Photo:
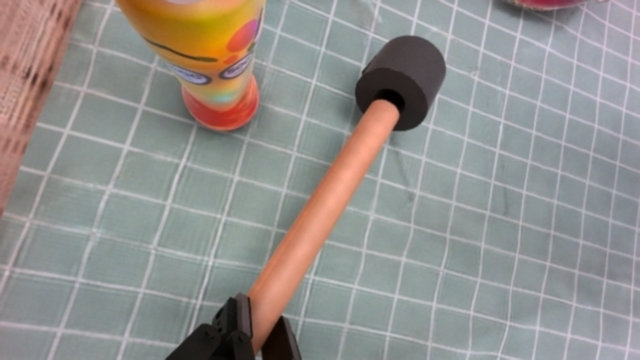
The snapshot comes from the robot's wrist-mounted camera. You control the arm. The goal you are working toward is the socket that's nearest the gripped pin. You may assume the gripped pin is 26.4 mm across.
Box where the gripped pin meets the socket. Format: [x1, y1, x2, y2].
[290, 60, 410, 180]
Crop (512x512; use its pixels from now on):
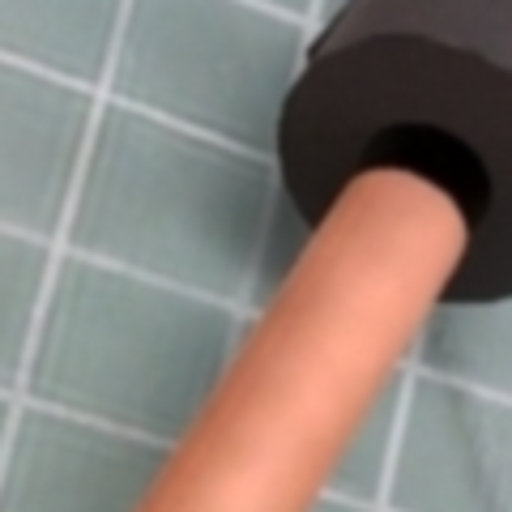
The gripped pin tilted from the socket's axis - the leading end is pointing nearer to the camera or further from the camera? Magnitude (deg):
Nearer, 9.3°
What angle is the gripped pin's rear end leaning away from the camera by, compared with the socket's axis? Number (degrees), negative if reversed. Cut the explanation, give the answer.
9.3
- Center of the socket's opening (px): (423, 182)
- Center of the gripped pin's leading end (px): (410, 211)
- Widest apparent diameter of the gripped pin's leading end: 125 px
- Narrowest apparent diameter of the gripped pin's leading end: 77 px
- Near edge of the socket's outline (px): (453, 133)
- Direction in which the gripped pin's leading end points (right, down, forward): [0.52, -0.80, 0.30]
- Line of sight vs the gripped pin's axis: 54.2°
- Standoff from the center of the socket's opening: 8.3 mm
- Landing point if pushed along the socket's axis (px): (426, 185)
